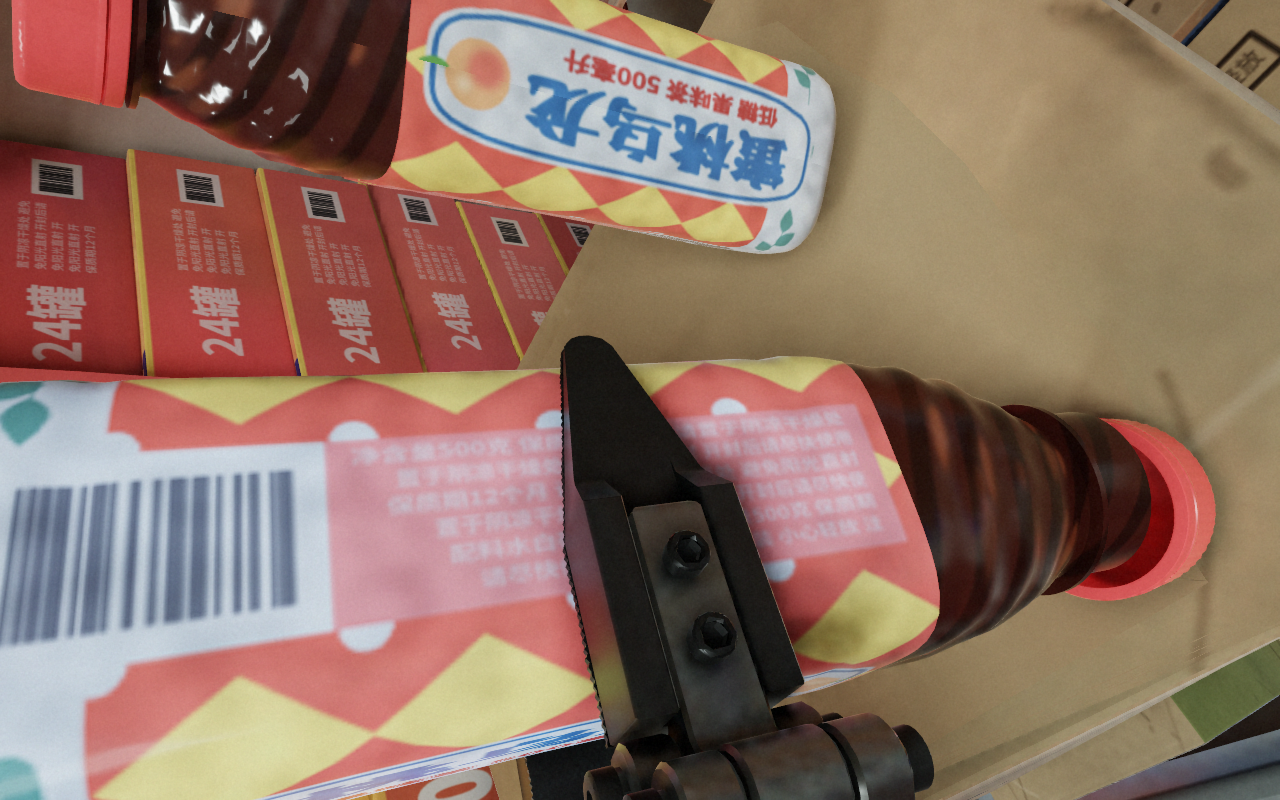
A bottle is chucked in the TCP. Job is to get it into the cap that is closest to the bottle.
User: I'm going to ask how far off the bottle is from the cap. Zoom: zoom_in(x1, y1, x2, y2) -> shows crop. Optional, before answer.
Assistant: zoom_in(630, 160, 1250, 780)
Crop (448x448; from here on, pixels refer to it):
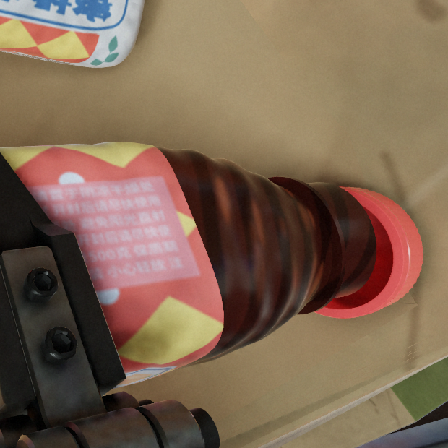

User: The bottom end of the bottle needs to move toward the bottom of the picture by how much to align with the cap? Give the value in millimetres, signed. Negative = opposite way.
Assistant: 4.0

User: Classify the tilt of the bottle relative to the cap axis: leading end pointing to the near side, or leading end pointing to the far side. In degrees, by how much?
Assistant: 18.1 deg to the near side

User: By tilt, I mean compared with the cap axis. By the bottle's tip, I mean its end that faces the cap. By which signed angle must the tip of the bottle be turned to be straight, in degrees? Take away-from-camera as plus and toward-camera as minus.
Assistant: +18.1°

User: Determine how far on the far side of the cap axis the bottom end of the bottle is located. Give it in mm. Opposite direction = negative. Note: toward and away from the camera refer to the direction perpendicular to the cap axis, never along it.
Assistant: -2.6

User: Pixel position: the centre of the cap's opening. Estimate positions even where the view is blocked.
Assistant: (329, 251)

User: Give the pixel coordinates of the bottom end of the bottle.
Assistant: (323, 239)

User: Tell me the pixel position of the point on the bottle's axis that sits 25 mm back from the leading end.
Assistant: (255, 248)

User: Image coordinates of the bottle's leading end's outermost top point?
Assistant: (309, 183)

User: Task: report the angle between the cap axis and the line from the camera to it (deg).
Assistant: 25.1

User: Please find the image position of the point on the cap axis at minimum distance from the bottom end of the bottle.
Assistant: (318, 253)

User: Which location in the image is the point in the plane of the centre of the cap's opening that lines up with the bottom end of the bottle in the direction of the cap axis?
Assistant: (335, 237)
